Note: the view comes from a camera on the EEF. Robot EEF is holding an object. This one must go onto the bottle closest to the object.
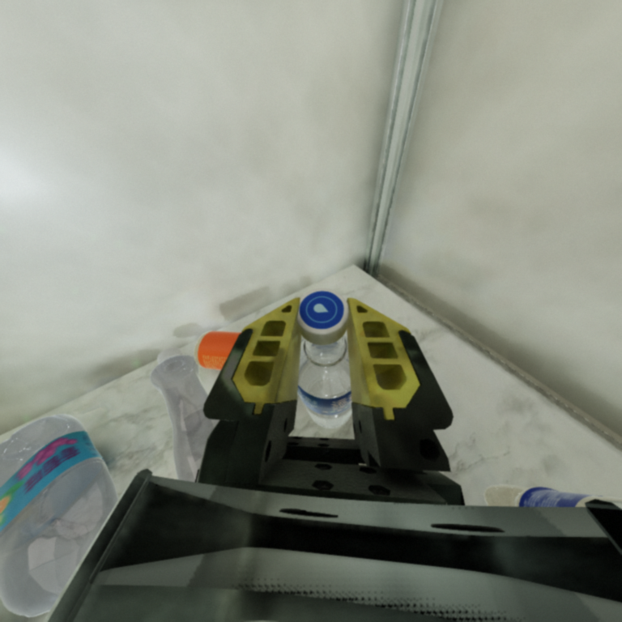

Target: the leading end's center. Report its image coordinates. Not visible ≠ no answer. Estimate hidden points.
[322, 321]
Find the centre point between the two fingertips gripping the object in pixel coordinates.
[322, 301]
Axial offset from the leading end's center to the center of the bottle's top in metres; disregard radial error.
0.0101 m
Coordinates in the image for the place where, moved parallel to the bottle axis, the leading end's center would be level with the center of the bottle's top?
[323, 330]
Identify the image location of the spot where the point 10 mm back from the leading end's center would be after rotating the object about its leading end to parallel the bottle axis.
[321, 311]
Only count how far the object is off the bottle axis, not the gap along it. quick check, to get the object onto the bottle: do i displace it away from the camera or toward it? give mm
toward the camera, 2.7 mm
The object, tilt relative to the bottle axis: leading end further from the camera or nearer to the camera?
further
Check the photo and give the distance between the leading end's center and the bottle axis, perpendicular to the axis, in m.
0.0027 m
